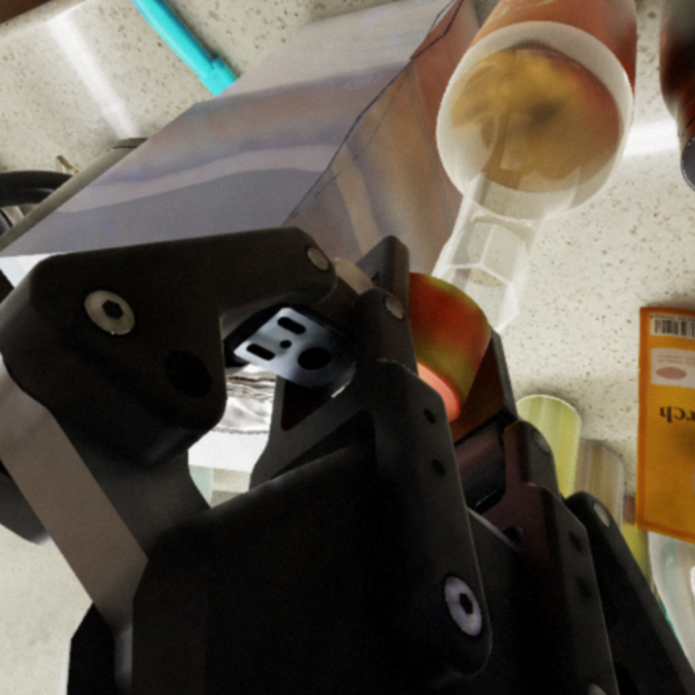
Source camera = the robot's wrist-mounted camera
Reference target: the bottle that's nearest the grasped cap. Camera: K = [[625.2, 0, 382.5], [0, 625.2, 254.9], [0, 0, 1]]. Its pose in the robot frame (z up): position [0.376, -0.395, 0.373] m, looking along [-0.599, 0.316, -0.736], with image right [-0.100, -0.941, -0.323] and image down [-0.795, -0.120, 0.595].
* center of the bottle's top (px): (472,299)
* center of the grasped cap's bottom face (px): (433,313)
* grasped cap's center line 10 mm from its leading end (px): (417,344)
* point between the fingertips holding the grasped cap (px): (419,306)
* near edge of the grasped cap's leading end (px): (443,278)
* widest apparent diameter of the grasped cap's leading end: 122 px
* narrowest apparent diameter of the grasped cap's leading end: 67 px
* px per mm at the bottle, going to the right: 3.8
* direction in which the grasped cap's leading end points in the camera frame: [0.43, -0.69, 0.58]

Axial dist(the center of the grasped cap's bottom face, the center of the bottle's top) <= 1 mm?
no
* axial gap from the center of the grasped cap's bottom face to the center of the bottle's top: 13.2 mm
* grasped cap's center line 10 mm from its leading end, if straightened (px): (422,341)
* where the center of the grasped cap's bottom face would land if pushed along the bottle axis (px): (446,280)

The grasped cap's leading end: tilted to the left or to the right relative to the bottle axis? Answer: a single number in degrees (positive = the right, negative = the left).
5

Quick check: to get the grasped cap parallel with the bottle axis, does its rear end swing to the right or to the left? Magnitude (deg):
right, 5°

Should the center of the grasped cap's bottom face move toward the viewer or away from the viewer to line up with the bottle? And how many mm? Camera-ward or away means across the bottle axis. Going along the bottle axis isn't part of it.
away, 3.1 mm

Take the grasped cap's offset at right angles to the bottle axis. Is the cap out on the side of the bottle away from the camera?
No

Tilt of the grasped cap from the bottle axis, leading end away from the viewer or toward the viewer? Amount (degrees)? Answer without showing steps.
toward, 11°

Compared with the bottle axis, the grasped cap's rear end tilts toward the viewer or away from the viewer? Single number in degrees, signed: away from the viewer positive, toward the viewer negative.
11

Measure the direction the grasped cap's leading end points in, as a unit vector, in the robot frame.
[0.16, -0.14, -0.98]

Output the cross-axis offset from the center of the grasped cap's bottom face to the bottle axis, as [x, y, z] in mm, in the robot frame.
[-5.3, -6.9, 0.0]

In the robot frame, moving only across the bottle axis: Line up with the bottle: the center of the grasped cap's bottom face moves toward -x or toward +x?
-x

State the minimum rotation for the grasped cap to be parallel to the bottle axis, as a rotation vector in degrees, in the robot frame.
[8, 9, 0]
